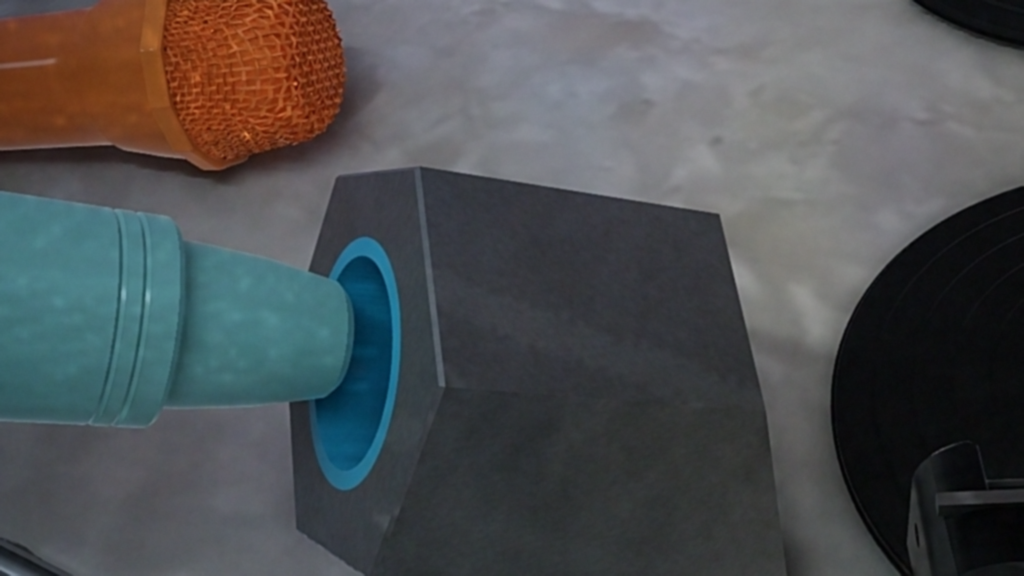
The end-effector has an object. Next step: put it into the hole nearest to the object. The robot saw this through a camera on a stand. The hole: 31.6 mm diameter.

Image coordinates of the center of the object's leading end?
x=336, y=339

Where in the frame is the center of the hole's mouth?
x=350, y=362

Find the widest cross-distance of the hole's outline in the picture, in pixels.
216

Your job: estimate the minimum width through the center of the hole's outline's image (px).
76

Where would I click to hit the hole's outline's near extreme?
x=391, y=366

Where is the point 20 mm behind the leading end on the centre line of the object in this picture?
x=201, y=326

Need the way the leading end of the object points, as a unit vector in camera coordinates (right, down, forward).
[0.89, 0.11, 0.45]

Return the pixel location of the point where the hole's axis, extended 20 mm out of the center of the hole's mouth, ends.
x=216, y=351

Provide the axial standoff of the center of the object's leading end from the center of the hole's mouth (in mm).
2

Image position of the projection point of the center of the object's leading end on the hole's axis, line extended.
x=339, y=361

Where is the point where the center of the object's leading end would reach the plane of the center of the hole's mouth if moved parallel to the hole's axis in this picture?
x=347, y=340

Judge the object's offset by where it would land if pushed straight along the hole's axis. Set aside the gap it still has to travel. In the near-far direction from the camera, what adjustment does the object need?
Move it nearer the camera.

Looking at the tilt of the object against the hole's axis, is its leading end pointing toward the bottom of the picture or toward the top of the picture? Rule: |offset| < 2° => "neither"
neither
